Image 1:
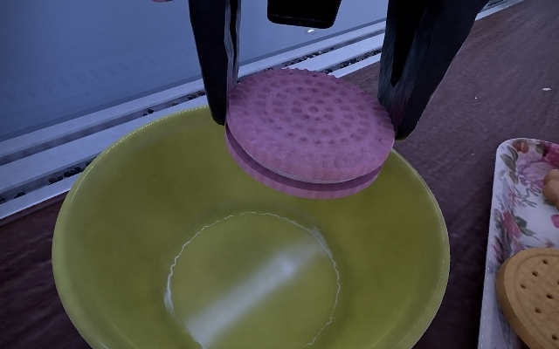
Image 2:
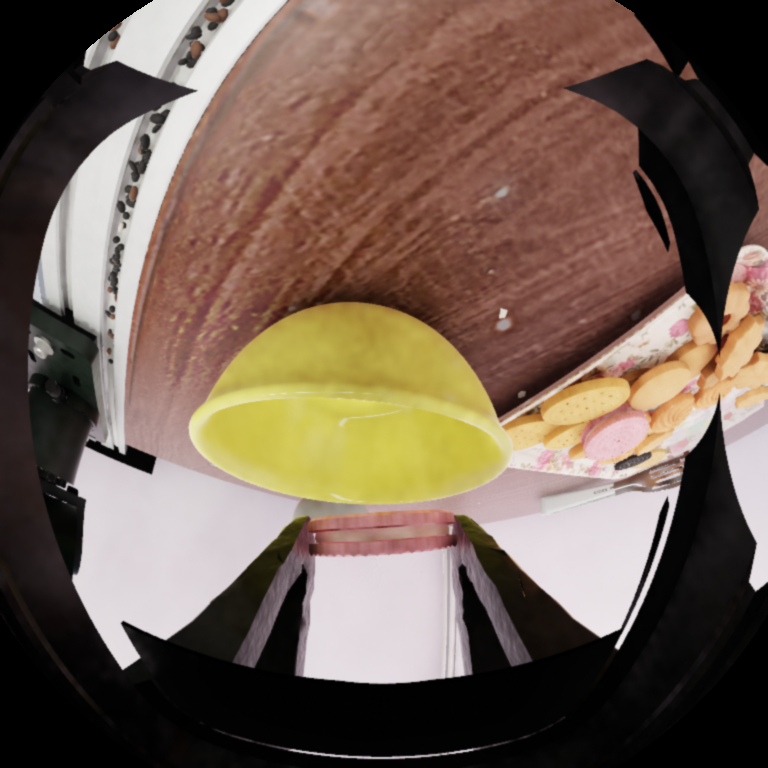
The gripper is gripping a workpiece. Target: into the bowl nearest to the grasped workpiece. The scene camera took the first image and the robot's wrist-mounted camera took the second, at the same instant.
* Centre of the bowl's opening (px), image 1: (259, 194)
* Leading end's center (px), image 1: (304, 141)
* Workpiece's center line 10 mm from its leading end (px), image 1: (311, 114)
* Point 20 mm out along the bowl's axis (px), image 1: (262, 143)
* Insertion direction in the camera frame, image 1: [-0.07, 0.75, 0.66]
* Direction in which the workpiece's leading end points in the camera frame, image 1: [-0.16, 0.70, 0.69]
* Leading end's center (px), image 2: (381, 519)
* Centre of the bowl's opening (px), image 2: (348, 475)
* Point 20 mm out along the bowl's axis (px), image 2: (345, 528)
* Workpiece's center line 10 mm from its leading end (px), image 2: (383, 549)
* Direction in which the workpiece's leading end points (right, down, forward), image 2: [-0.07, -0.86, 0.50]
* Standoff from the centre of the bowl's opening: 1.70 cm
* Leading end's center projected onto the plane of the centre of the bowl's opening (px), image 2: (382, 471)
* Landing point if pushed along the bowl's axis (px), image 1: (298, 182)
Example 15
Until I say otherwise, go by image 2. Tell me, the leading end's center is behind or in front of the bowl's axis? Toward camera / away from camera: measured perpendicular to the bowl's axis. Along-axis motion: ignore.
In front
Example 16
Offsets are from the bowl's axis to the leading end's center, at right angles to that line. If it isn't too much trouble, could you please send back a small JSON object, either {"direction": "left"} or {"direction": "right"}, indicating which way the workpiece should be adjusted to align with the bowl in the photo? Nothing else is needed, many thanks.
{"direction": "left"}
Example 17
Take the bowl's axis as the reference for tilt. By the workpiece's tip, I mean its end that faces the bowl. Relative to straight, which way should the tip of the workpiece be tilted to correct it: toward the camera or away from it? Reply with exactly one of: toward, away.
away
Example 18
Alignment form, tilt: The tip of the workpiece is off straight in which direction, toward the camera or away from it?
The tip is off straight by 2.6° toward the camera.
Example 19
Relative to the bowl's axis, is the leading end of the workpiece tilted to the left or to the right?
Left
